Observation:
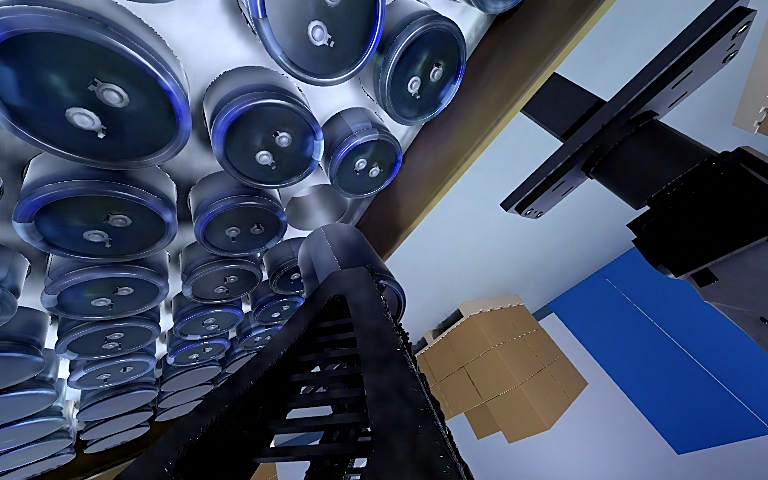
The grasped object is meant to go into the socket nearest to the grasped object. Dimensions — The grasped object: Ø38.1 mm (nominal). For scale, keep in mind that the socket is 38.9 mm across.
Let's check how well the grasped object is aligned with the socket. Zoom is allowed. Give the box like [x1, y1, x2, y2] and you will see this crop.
[240, 160, 400, 320]
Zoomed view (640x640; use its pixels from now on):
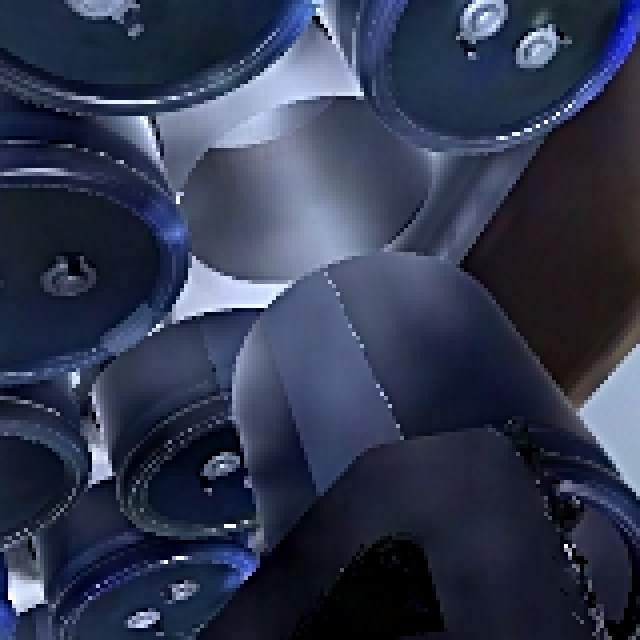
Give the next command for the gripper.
Tilt the grasped object's tail end 25° farther from the camera, pivoting on its leading end. Move the grasped object 2 mm right. Then push it straight in.
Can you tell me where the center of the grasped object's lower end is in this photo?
(376, 375)
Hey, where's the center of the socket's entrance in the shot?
(311, 199)
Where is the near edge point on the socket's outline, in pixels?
(271, 110)
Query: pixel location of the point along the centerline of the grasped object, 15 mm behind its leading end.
(404, 435)
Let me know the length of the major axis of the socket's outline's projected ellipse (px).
263 px
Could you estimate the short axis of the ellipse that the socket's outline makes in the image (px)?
174 px
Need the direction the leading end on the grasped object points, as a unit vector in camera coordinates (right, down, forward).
[-0.39, -0.46, 0.80]
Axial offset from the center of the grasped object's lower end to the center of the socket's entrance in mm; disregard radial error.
34 mm
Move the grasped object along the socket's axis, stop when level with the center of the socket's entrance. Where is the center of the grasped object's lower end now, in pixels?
(298, 203)
